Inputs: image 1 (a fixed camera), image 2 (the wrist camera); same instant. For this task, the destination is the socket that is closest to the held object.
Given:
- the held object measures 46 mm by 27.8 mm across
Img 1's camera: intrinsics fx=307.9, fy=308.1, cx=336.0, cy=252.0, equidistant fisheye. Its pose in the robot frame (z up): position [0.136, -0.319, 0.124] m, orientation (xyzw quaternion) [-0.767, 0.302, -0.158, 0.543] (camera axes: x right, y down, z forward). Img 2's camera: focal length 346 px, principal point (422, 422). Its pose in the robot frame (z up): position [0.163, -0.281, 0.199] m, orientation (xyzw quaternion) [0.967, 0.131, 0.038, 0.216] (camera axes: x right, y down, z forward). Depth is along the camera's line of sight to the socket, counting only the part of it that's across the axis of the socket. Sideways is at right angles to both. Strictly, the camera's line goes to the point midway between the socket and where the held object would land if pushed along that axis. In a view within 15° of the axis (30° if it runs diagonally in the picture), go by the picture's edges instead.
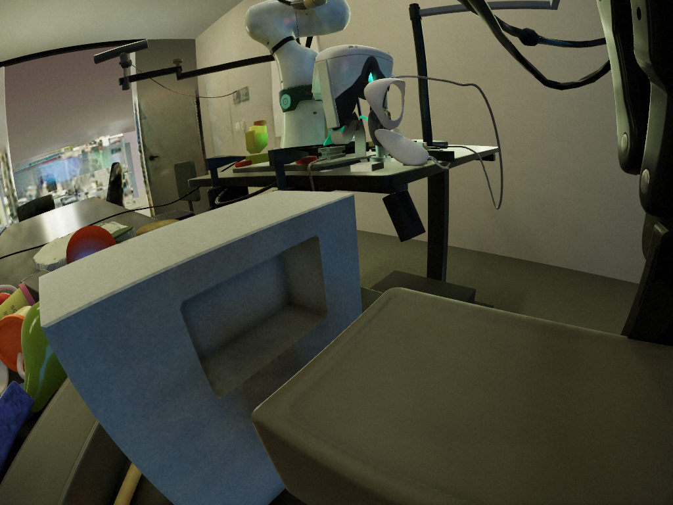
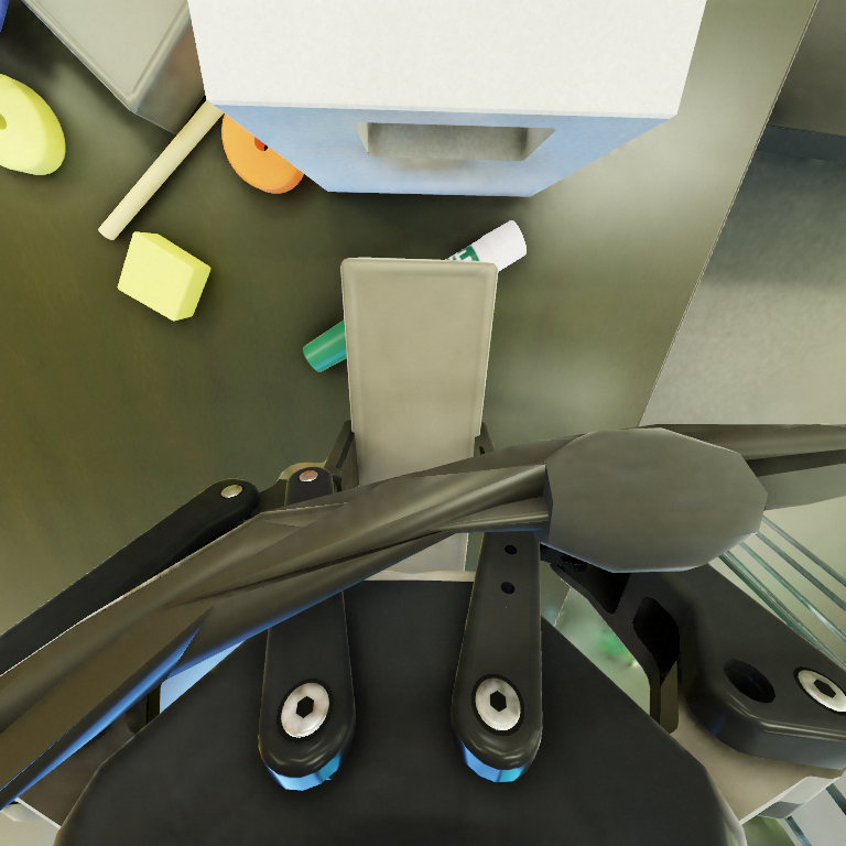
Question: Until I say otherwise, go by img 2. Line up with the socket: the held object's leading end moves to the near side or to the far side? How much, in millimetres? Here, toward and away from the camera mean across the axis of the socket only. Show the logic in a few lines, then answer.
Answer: Img 2: leading end at (420, 259), socket at (450, 144)
Img 1: leading end at (340, 384), socket at (269, 312)
Let g be the gap along the axis, d the offset away from img 2's camera, and s the offset to the right in img 2
s ≈ -8.0 mm
In img 2 it looks 28.9 mm out along the axis: 0.97 g + 0.24 d + 0.01 s = 28.9
In img 1 it looks 9.2 mm across the axis (down is positive): 0.68 d - 0.73 s = 9.2
Solving: g = 28.7 mm, d = 4.9 mm
Answer: near side, 4.9 mm

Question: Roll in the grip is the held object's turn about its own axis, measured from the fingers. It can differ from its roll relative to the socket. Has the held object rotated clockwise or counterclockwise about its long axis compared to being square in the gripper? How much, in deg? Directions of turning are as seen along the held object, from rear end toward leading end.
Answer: counterclockwise, 1 degree

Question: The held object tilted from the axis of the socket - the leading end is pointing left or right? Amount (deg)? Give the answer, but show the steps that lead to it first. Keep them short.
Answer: Leading end at (420, 259)
50 mm back along its center line: (417, 403)
If it were straight, that would be at (418, 403)
The difference has a component of 1.1 px left
At about 2.6 px/mm, that's 1.1 / 2.6 = 0.4 mm
Its rear end leans asin(0.4 / 50) = 0° that way
Answer: 0 degrees

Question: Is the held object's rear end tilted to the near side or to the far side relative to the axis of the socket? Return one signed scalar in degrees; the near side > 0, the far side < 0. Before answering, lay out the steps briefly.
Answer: Leading end at (420, 259)
50 mm back along its center line: (417, 403)
If it were straight, that would be at (418, 403)
The difference has a component of 0.6 px to the far side
At about 0.98 px/mm, that's 0.6 / 0.98 = 0.6 mm
Its rear end leans asin(0.6 / 50) = 1° that way, so its leading end points to the near side
Answer: -1
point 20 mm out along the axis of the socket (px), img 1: (327, 335)
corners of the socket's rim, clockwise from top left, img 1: (177, 303), (318, 233), (328, 316), (217, 401)
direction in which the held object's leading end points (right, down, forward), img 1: [-0.80, -0.16, 0.57]
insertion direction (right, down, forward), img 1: [-0.81, -0.15, 0.57]
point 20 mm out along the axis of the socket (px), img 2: (447, 228)
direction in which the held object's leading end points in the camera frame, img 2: [0.03, -0.90, -0.44]
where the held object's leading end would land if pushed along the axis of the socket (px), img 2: (421, 149)
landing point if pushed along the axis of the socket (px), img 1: (253, 342)
